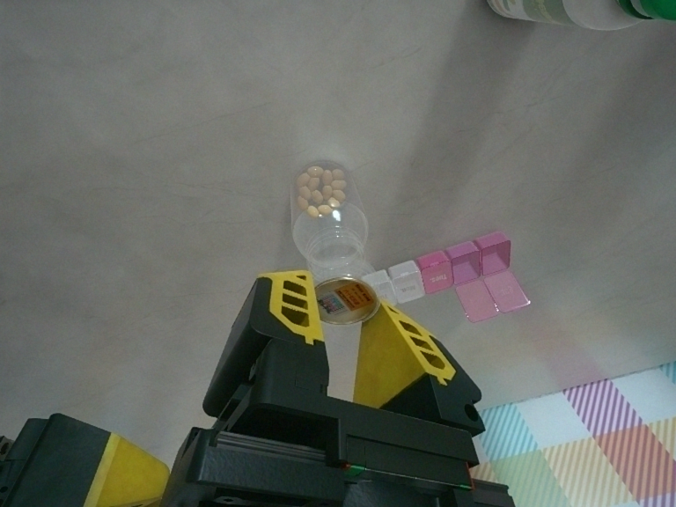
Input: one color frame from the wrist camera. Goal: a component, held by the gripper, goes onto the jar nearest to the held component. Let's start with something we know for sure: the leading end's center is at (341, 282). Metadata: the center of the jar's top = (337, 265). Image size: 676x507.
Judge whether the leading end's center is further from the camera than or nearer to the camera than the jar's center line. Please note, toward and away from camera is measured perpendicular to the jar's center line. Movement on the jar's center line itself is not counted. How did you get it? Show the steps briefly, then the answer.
Leading end at (341, 282), jar at (337, 265)
Gap along the axis ≈ 15.8 mm
Pushed straight on, it lands at (337, 262)
Its miss has a component of 2.1 px nearer to the camera
Scale that way ≈ 1.28 px/mm
Offset = 2.1 / 1.28 = 1.6 mm
Final answer: Nearer
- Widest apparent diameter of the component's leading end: 72 px
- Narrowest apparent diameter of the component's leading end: 51 px
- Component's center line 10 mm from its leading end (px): (342, 296)
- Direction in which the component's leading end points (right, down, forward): [-0.03, -0.64, 0.77]
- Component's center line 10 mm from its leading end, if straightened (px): (344, 296)
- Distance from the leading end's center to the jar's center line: 1.6 mm
